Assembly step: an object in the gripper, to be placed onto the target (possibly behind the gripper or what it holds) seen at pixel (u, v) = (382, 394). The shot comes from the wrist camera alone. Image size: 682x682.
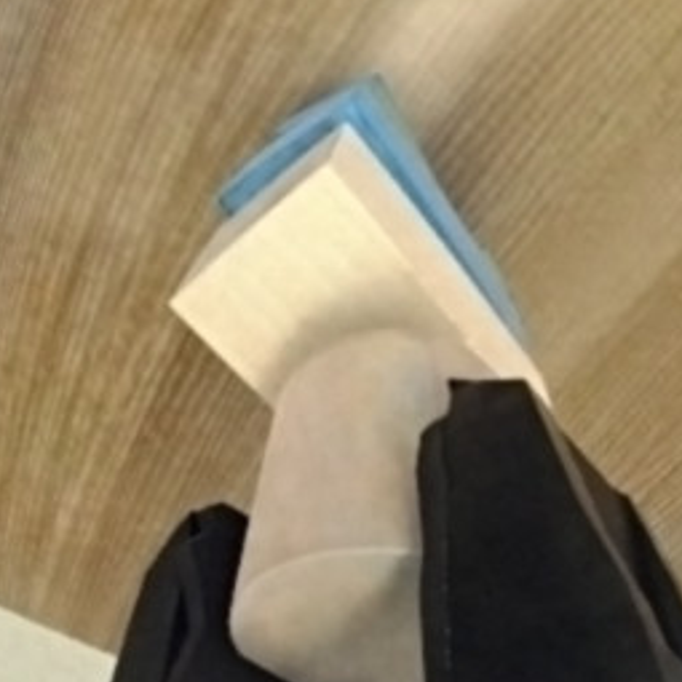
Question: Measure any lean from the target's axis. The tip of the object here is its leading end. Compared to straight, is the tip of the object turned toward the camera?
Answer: Yes
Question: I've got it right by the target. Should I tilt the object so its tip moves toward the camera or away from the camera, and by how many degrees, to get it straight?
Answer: Tip away from the camera, 5°
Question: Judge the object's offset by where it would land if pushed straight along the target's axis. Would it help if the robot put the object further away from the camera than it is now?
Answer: Yes
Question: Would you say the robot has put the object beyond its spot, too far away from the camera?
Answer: No
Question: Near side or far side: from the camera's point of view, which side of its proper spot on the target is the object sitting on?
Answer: Near side
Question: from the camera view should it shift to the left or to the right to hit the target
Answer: to the left
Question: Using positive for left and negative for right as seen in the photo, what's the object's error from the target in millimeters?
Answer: -1.8 mm
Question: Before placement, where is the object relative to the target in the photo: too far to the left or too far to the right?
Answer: It's too far to the right.
